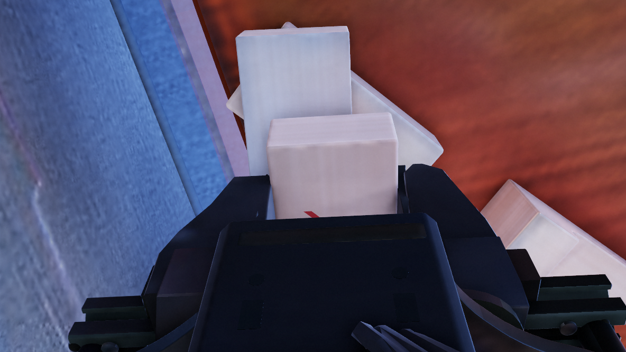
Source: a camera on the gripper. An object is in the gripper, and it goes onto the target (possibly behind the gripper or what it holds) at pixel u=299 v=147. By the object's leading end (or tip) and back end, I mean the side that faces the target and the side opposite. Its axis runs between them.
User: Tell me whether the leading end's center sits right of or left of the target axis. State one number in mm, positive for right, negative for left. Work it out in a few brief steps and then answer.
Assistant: Leading end at (337, 215), target at (299, 147)
Gap along the axis ≈ 8.1 mm
Pushed straight on, it lands at (336, 203)
Its miss has a component of 37.8 px right
Scale that way ≈ 3.58 px/mm
Offset = 37.8 / 3.58 = 10.6 mm
Answer: 10.6
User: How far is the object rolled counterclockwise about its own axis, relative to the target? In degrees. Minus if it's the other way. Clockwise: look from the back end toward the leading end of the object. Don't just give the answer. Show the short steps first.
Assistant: Across its leading end, its midline runs from (282, 218) to (391, 212)
Matched to the target, that would run from (282, 218) to (391, 213)
So it's rolled about 1° counterclockwise
Answer: 1
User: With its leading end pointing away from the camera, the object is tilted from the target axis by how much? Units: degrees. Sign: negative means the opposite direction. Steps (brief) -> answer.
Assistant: If it were straight, the object would be seen about 25° from end-on
It's seen about 36° from end-on
Its back end leans 36 - 25 = 11° away from the camera, so its leading end points towards the camera
Answer: -11
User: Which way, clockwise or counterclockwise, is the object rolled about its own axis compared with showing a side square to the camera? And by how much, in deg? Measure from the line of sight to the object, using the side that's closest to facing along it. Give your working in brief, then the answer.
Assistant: Across its leading end, its midline runs from (282, 218) to (391, 212)
Square to the camera, that would run from (282, 218) to (391, 213)
So it's rolled about 1° counterclockwise
Answer: counterclockwise, 1°
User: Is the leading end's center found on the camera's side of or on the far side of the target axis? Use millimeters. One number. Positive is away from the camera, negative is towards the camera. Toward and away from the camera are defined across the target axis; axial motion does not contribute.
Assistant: 16.6
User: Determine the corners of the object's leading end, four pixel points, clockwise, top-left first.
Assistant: (270, 118), (391, 111), (391, 294), (293, 300)
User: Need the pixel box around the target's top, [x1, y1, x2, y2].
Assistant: [233, 30, 357, 249]
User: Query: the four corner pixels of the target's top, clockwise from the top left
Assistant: (233, 35), (350, 30), (357, 244), (255, 249)
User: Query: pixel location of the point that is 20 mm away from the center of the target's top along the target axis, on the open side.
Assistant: (296, 172)
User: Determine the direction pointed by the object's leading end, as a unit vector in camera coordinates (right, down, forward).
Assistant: [-0.02, -0.51, 0.86]
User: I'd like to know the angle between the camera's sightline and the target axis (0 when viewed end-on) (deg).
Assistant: 18°
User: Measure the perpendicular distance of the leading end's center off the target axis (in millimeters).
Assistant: 19.7 mm
